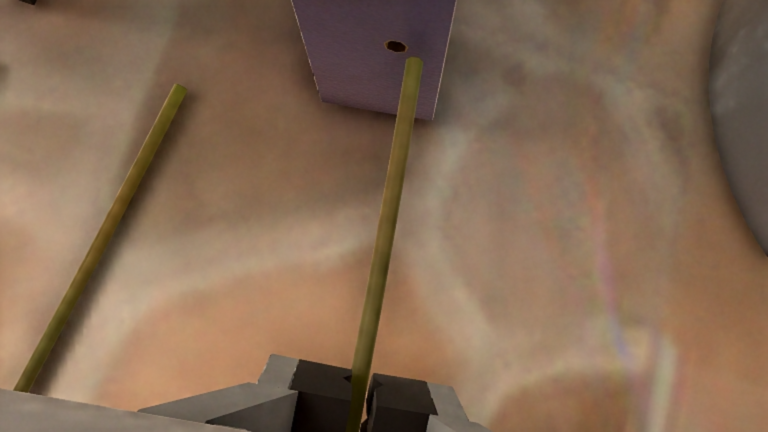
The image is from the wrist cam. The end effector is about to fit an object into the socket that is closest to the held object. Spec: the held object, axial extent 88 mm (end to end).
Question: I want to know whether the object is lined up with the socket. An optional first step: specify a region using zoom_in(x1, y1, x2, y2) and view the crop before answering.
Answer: zoom_in(310, 0, 500, 190)
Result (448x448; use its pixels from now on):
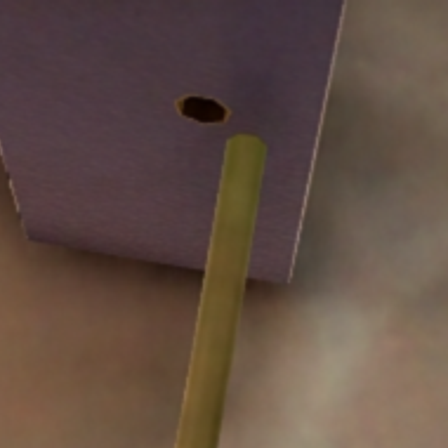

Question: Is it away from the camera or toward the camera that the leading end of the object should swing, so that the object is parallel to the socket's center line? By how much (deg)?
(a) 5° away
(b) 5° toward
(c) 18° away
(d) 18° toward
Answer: b

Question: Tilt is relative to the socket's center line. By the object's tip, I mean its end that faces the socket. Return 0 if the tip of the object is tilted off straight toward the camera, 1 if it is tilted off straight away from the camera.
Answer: 1
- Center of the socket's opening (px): [202, 109]
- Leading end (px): [247, 144]
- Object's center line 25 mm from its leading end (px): [203, 388]
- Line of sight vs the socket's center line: 61°
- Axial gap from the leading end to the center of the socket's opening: 3 mm
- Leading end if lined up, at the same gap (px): [196, 137]
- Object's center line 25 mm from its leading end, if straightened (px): [199, 396]
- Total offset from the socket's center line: 5 mm
